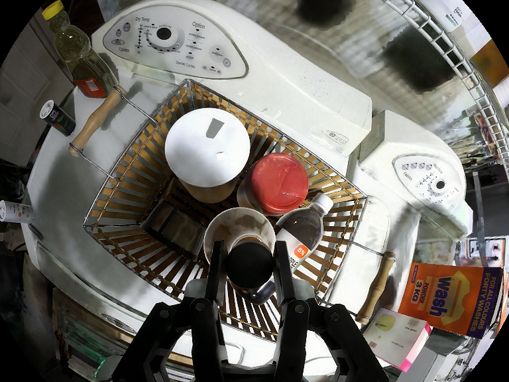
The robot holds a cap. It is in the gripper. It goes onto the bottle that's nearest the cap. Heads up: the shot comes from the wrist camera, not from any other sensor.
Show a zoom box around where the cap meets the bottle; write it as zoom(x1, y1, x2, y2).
zoom(190, 210, 290, 310)
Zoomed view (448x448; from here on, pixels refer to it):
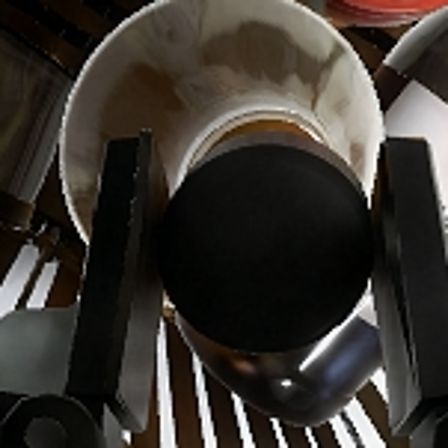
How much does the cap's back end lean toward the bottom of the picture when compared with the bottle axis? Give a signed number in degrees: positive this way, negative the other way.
+2
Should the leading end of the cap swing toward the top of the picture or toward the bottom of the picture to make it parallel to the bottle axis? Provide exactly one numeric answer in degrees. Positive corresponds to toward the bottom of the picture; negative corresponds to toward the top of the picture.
+2
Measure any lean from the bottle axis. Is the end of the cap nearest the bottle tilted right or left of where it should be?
right
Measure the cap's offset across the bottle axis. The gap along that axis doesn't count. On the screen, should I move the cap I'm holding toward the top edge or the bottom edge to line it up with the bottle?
top
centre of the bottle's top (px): (266, 194)
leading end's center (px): (269, 230)
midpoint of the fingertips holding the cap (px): (268, 164)
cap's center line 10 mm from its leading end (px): (267, 246)
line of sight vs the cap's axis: 13°
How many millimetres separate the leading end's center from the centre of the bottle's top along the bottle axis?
Unclear from nearly end-on: about 0 to 14 mm. A look from the side would help.
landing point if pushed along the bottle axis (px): (263, 224)
